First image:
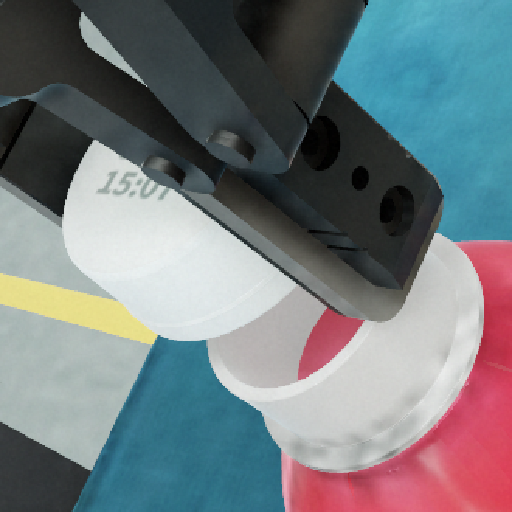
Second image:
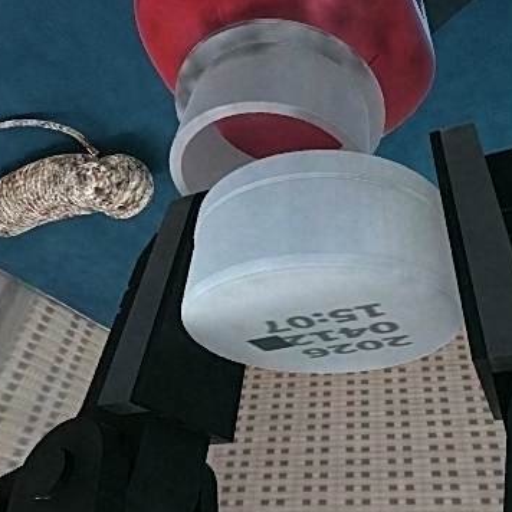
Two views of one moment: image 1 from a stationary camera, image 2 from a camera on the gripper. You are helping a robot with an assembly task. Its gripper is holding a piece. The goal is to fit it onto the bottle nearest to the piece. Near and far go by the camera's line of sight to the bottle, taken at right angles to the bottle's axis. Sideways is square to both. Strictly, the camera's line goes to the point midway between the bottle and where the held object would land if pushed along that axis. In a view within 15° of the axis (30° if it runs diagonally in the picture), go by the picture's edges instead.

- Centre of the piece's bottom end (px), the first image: [240, 221]
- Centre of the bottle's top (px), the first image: [296, 291]
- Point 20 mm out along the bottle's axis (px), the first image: [204, 222]
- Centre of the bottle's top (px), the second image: [272, 183]
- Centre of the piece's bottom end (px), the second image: [326, 233]
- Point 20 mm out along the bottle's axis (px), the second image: [254, 286]
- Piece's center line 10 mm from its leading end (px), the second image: [325, 289]
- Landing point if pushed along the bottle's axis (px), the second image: [328, 195]
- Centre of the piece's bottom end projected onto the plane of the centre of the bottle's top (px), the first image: [276, 249]
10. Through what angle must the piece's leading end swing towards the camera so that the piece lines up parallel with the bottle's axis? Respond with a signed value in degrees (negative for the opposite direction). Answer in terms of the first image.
-1.9
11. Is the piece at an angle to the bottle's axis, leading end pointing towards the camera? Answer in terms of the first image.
Yes
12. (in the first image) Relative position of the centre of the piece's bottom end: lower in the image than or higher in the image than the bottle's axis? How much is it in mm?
3.1 mm higher
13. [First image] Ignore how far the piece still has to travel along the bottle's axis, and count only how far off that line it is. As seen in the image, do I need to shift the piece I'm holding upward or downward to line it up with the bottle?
downward
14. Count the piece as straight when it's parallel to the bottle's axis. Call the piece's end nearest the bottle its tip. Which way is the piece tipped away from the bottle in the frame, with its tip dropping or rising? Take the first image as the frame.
dropping
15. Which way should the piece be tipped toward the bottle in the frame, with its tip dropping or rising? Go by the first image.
rising
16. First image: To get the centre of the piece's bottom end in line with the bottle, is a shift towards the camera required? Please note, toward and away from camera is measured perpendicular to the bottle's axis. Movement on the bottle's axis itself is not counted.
Yes
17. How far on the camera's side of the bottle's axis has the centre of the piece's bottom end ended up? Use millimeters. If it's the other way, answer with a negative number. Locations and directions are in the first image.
-9.5
